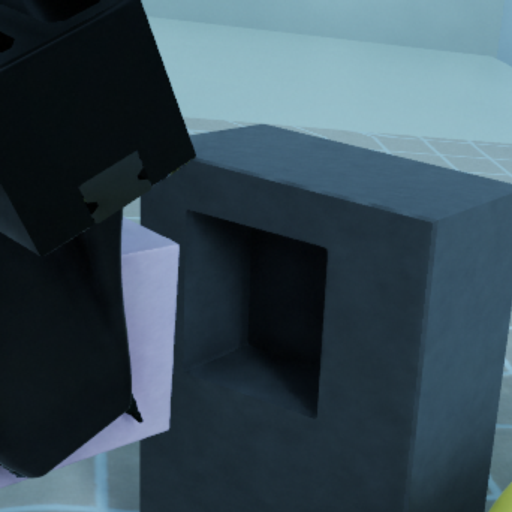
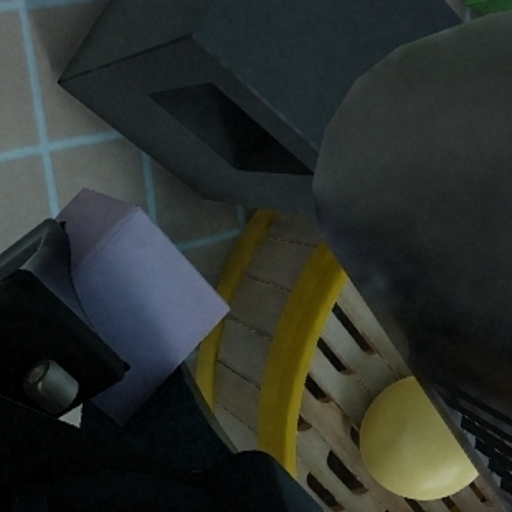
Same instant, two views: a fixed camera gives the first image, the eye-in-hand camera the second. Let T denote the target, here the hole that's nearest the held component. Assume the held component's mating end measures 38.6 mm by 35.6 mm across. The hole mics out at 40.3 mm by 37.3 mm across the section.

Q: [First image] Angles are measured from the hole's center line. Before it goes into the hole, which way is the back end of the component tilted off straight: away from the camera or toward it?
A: The back end is tilted 9° away from the camera.
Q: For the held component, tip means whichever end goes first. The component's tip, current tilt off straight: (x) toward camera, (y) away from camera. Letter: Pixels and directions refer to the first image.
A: x
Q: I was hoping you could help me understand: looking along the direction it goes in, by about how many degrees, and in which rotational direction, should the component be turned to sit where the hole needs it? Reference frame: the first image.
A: 4° counterclockwise
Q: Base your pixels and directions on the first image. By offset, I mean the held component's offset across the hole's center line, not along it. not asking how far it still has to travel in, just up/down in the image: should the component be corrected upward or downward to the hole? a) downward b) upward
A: a
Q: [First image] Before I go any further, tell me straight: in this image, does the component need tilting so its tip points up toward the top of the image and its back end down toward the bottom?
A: Yes
